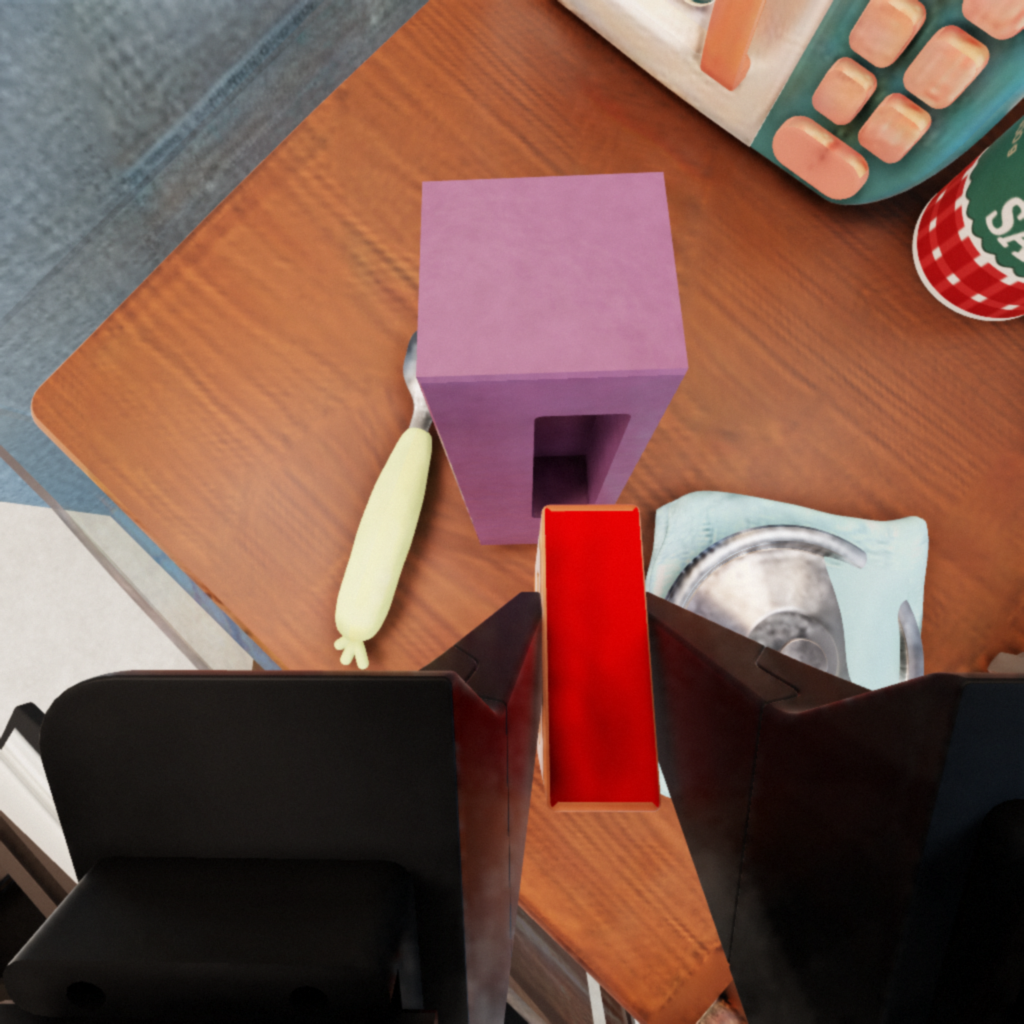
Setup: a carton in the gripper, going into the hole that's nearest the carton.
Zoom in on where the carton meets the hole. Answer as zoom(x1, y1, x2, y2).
zoom(270, 300, 860, 890)
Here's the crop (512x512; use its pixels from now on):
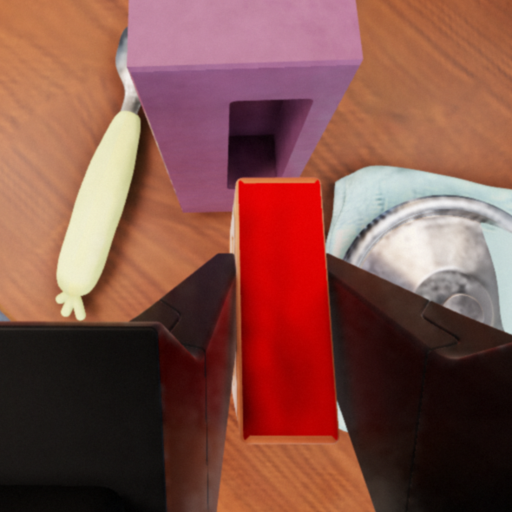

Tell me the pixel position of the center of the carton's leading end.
(262, 215)

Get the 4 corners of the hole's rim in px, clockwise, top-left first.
(229, 101), (314, 98), (277, 187), (227, 189)

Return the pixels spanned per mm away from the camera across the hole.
1.1

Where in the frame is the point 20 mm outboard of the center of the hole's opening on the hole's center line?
(263, 221)

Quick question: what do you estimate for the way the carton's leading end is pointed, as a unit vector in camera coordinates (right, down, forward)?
[0.00, -0.96, 0.29]

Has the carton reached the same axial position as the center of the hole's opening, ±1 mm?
No

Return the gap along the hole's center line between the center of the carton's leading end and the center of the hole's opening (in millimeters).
19.1

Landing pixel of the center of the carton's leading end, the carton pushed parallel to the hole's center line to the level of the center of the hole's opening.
(259, 150)

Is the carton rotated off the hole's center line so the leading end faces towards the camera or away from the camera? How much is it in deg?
1° away

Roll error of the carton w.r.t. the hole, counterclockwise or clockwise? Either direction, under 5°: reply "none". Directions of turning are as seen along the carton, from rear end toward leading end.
none

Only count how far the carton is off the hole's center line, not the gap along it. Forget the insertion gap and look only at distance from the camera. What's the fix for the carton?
Move it away from the camera.

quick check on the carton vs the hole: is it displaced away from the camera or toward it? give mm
toward the camera, 4.5 mm

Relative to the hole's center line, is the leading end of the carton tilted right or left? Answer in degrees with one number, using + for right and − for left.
1

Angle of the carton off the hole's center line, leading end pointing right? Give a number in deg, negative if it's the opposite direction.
1
